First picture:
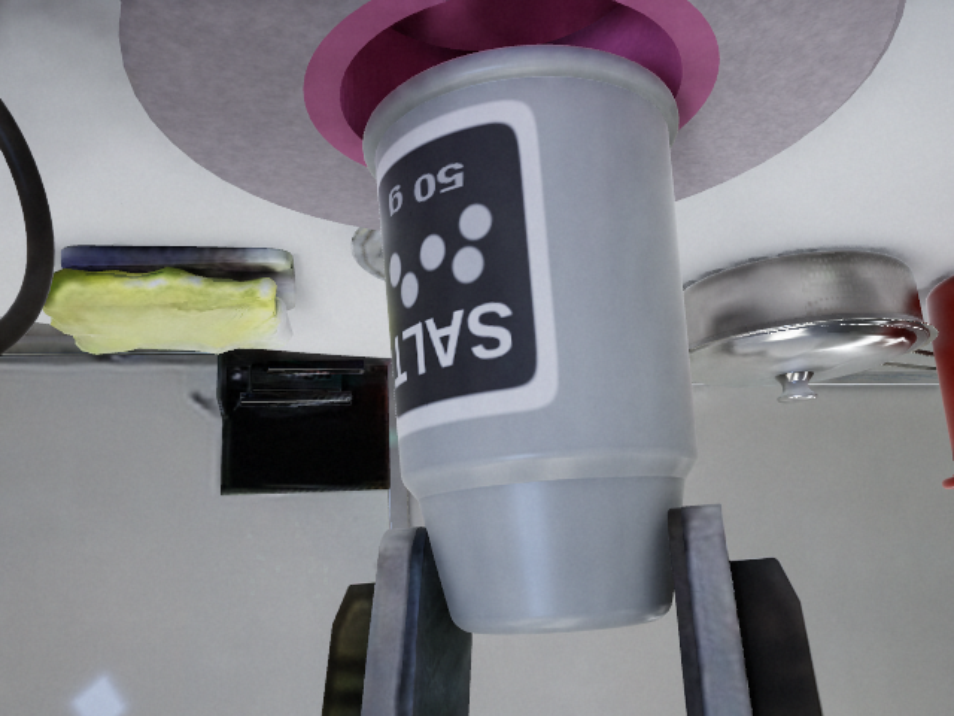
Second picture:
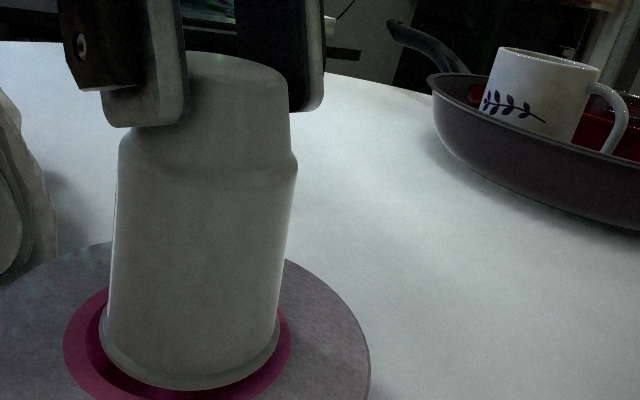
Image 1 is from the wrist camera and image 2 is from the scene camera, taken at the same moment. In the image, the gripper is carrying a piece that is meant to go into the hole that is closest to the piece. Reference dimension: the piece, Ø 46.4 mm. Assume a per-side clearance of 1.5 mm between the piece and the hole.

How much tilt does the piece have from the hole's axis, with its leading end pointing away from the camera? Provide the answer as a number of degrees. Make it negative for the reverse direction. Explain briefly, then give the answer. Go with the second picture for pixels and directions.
Leading end at [193, 327]
50 mm back along its center line: [212, 155]
If it were straight, that would be at [210, 155]
The difference has a component of 0.2 px away from the camera
At about 1.57 px/mm, that's 0.2 / 1.57 = 0.1 mm
Its back end leans asin(0.1 / 50) = 0° that way
=> 0
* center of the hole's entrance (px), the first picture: [510, 101]
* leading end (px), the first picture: [518, 130]
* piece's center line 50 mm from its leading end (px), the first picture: [547, 465]
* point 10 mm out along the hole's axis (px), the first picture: [514, 163]
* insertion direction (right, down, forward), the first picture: [-0.06, -0.97, 0.24]
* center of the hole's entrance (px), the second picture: [184, 329]
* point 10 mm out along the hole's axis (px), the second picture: [186, 300]
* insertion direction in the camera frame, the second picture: [-0.18, 0.89, 0.41]
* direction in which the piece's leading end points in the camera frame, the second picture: [-0.19, 0.89, 0.40]
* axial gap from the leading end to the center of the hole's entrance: 3.0 mm
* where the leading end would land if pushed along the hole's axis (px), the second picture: [192, 336]
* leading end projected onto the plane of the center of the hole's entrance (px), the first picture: [517, 112]
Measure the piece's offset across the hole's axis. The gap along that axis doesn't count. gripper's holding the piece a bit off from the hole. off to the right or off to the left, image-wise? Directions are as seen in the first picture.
to the right
